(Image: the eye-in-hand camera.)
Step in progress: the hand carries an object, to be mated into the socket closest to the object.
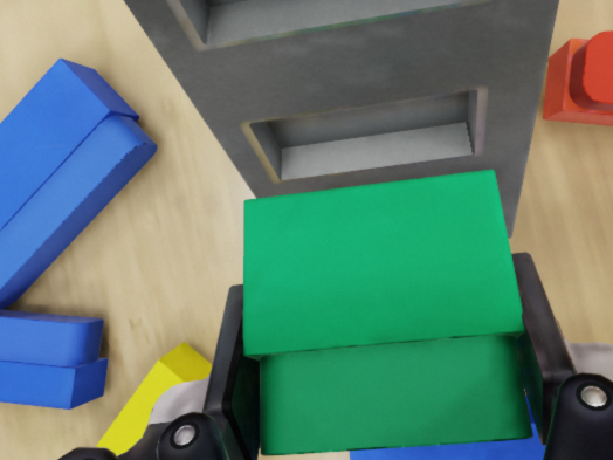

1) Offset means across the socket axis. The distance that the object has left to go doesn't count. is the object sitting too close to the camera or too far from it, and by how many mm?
too close to the camera, 12 mm
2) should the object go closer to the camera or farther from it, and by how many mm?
farther from the camera, 12 mm
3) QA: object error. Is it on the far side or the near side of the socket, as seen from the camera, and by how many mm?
Near side, 12 mm
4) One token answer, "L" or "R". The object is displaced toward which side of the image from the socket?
L
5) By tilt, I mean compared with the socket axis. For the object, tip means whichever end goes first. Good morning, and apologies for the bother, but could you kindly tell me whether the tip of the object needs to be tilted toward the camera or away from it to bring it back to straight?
Away
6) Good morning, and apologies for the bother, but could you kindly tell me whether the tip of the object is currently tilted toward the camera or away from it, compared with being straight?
Toward
